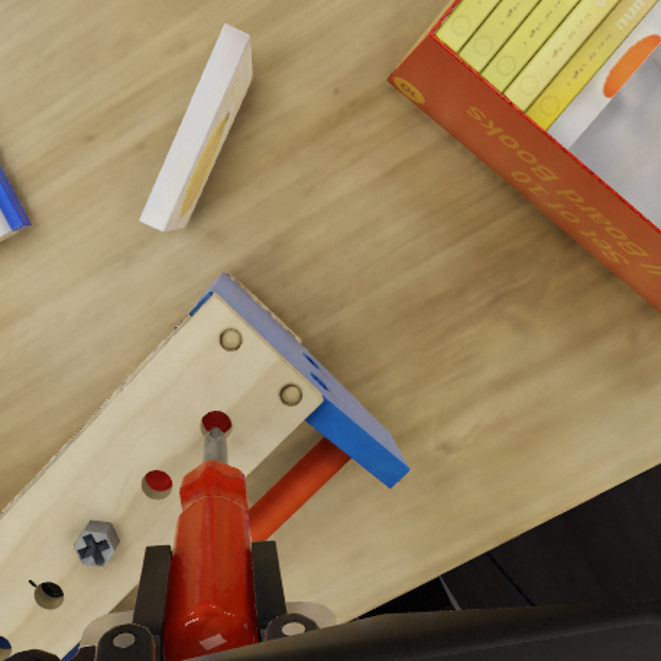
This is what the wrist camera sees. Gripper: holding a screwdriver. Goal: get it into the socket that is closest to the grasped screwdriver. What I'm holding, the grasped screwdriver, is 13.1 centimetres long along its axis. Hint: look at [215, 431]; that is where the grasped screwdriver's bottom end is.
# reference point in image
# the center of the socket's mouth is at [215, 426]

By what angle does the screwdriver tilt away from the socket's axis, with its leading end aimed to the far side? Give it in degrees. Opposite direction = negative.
-3
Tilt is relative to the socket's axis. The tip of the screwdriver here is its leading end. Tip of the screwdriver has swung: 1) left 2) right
1
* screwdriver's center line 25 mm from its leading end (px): [215, 456]
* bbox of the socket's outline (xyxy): [200, 411, 231, 441]
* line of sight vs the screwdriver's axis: 24°
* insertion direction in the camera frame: [0.04, -0.15, 0.99]
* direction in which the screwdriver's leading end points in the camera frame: [-0.03, -0.22, 0.98]
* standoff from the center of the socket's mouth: 9 mm
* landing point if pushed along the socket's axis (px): [217, 424]
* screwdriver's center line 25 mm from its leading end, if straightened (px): [211, 452]
